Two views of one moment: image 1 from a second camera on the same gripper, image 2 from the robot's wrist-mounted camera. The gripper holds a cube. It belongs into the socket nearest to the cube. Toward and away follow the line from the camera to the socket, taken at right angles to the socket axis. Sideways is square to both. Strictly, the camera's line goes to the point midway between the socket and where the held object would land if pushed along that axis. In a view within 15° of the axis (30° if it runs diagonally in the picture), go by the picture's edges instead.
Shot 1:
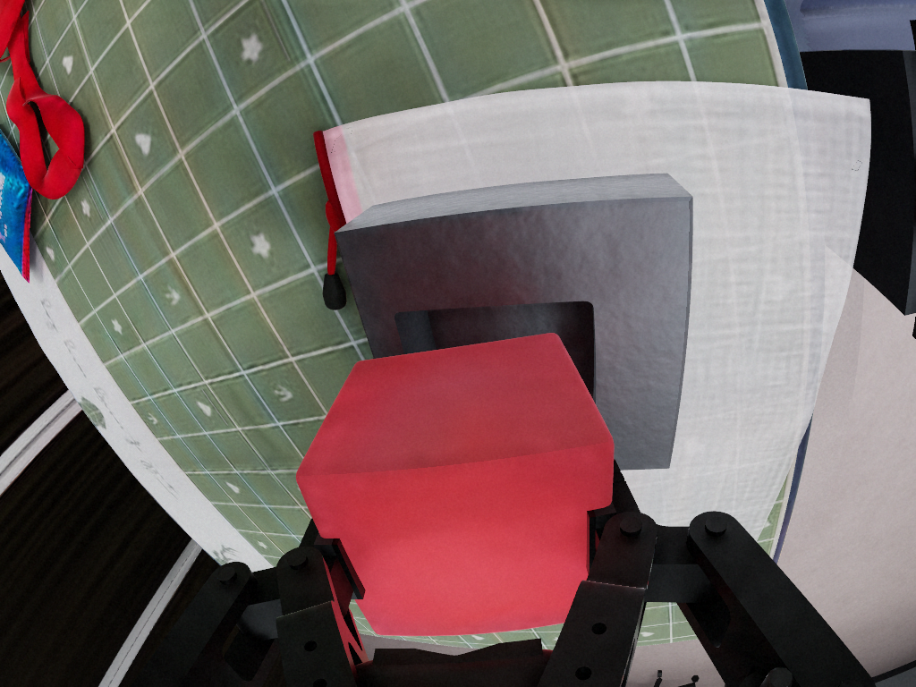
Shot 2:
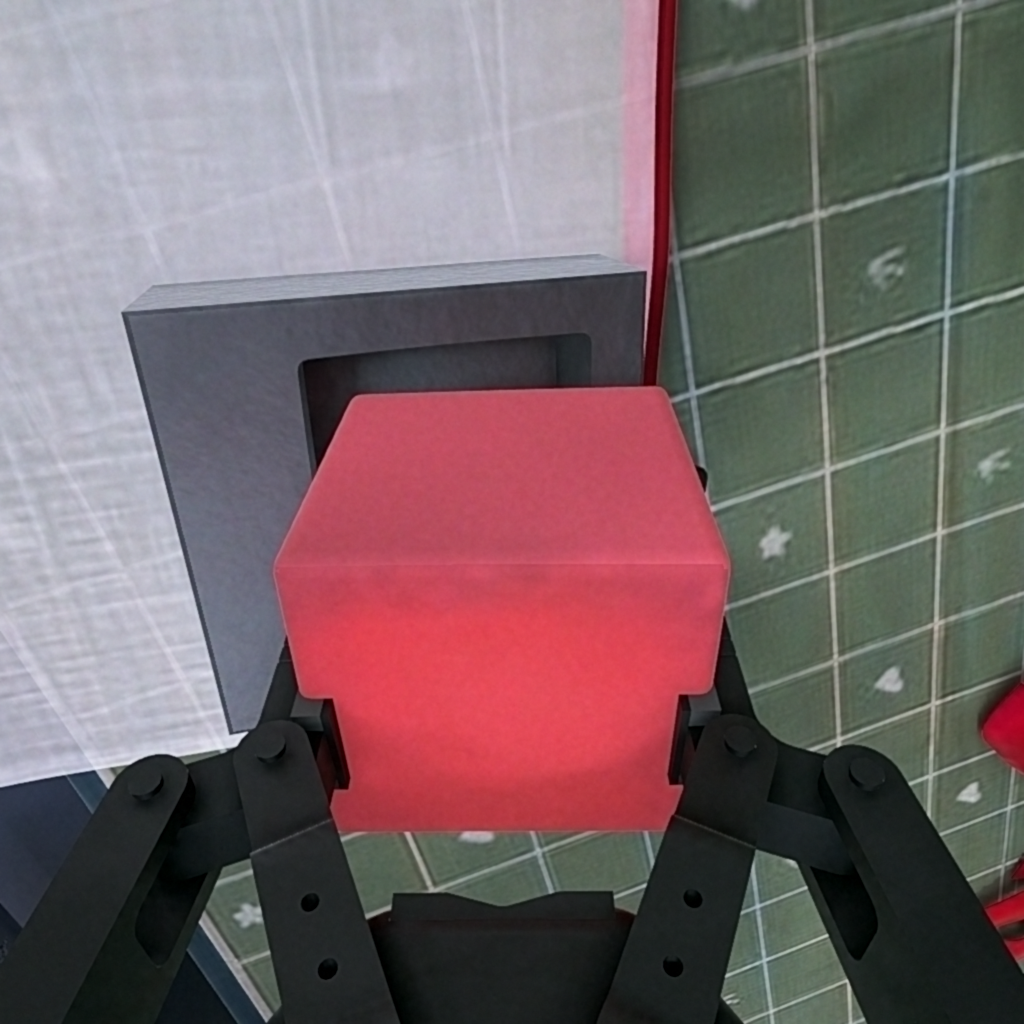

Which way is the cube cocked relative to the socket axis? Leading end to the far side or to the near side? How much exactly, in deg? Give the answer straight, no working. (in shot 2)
3 deg to the near side

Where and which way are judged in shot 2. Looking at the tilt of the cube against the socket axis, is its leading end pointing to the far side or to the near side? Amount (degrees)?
3 deg to the near side

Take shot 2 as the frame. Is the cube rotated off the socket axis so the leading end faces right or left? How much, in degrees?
16 deg right

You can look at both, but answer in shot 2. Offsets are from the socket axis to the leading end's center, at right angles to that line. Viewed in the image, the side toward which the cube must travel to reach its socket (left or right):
Left

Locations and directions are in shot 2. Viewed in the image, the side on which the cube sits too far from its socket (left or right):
Right
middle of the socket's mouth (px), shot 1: x=501, y=387
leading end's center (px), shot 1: x=469, y=429
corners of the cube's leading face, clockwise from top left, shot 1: x=354, y=360, x=557, y=330, x=566, y=485, x=398, y=505
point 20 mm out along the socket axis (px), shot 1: x=493, y=419
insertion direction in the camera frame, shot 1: [0.22, -0.53, 0.82]
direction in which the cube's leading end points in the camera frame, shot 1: [0.02, -0.38, 0.93]
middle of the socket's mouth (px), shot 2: x=457, y=479
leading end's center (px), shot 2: x=508, y=513
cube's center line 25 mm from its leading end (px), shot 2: x=507, y=576
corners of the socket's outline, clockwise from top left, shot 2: x=291, y=358, x=591, y=330, x=590, y=576, x=334, y=616
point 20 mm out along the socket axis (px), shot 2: x=470, y=509
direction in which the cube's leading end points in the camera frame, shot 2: [0.00, -0.56, 0.83]
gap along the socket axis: 25.8 mm
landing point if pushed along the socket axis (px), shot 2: x=487, y=475
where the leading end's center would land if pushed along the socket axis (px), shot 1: x=481, y=388

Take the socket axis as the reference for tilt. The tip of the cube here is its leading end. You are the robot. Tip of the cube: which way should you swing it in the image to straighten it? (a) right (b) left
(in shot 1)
a

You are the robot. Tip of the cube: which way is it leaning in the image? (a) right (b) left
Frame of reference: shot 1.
b

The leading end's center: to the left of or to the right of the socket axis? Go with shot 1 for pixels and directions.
left
